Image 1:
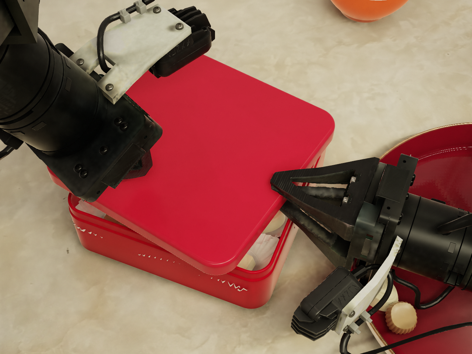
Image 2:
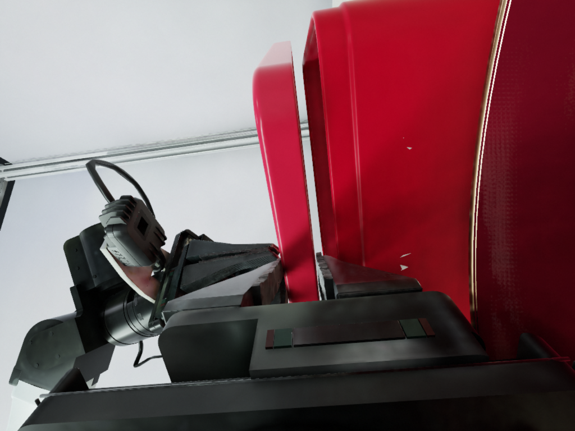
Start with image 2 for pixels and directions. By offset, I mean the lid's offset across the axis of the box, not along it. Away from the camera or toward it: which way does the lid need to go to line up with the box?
toward
